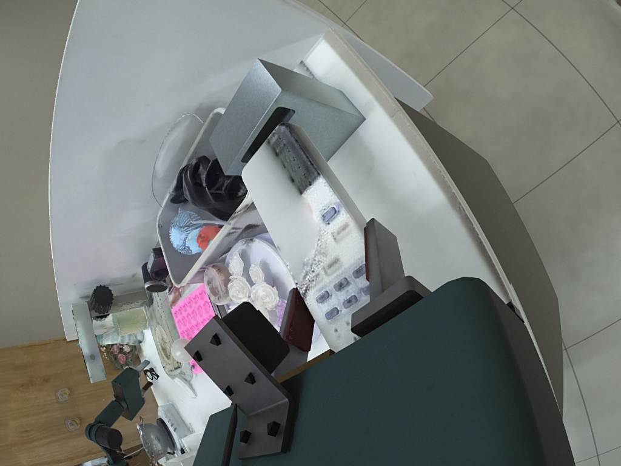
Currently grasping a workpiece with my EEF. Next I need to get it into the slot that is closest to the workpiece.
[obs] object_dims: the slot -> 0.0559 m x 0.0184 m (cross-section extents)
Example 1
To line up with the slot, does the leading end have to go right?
Yes
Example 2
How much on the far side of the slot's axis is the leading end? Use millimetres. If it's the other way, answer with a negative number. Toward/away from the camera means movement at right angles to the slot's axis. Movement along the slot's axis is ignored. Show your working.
Leading end at [267, 148], slot at [266, 136]
Gap along the axis ≈ 15.7 mm
Pushed straight in, it lands at [258, 133]
Its miss has a component of 7.7 px towards the camera
Scale that way ≈ 0.86 px/mm
Offset = 7.7 / 0.86 = 9.0 mm
So: -9.0
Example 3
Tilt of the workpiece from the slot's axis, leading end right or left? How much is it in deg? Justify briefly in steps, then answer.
Leading end at [267, 148]
50 mm back along its center line: [301, 204]
If it were straight, that would be at [300, 205]
The difference has a component of 0.5 px right
At about 1.64 px/mm, that's 0.5 / 1.64 = 0.3 mm
Its back end leans asin(0.3 / 50) = 0° that way
So: 0 deg
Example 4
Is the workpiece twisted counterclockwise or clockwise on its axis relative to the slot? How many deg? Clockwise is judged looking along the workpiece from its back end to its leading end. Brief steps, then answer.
Across its leading end, its midline runs from [248, 171] to [288, 122]
Matched to the slot, that would run from [250, 171] to [286, 121]
So it's rolled about 5° clockwise
So: Clockwise, 5 deg
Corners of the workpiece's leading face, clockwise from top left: [280, 119], [296, 125], [256, 172], [240, 170]
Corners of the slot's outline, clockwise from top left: [277, 105], [296, 110], [258, 163], [239, 162]
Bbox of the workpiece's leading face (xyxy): [240, 119, 296, 172]
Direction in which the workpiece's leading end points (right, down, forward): [-0.47, -0.81, 0.33]
